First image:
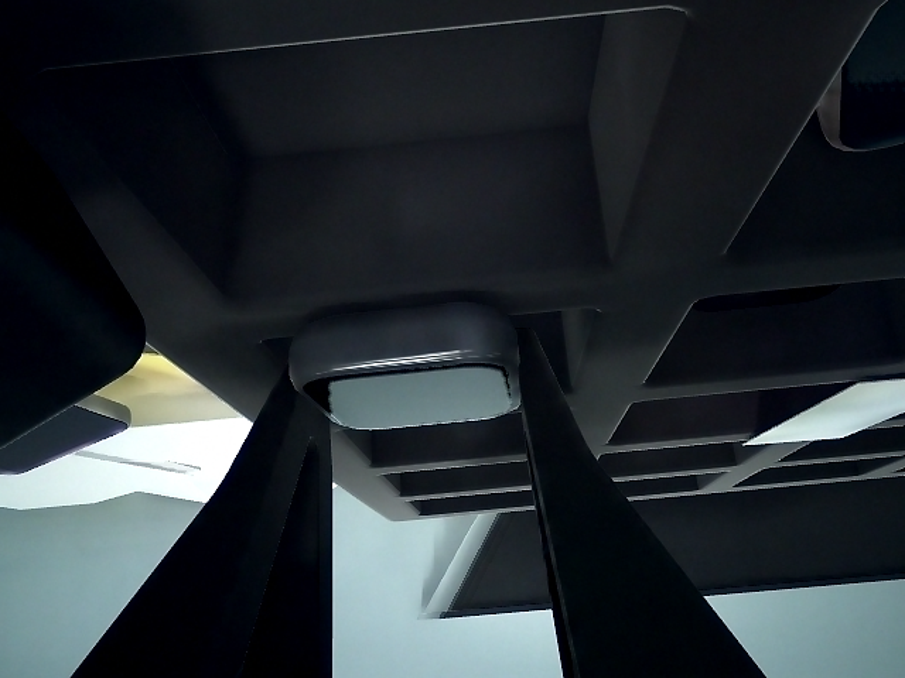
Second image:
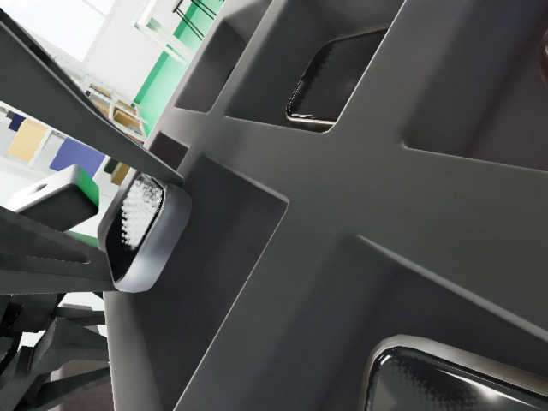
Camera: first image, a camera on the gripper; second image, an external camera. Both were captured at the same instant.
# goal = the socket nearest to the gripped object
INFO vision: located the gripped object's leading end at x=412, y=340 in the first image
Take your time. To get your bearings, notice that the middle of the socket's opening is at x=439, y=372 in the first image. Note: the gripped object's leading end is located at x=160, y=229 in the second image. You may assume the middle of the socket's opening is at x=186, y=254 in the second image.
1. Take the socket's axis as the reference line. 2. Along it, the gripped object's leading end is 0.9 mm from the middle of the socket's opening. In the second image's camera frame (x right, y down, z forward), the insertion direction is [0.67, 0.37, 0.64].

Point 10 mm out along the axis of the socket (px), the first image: x=442, y=419
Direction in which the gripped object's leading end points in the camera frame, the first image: [-0.07, -0.95, 0.31]
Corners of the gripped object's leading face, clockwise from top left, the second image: x=166, y=179, x=200, y=206, x=152, y=297, x=131, y=246
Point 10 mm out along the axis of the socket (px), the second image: x=155, y=245
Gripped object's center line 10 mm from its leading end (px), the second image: x=134, y=221
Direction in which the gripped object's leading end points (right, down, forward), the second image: [0.67, 0.36, 0.65]
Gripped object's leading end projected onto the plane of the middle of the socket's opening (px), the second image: x=163, y=230
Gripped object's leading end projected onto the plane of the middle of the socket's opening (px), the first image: x=412, y=335
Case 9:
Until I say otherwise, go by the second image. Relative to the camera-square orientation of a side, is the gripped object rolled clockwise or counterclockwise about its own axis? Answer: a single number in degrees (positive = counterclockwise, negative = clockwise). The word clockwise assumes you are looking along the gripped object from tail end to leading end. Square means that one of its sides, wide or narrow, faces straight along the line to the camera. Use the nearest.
-15
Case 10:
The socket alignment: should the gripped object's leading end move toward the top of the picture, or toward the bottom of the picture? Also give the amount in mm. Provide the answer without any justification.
Down, 5 mm
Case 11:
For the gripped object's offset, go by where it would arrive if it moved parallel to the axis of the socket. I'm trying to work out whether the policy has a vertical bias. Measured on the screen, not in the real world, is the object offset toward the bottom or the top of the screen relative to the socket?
Top
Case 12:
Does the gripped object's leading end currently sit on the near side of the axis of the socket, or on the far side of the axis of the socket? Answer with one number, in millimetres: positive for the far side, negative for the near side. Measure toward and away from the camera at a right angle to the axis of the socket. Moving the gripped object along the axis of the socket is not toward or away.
25
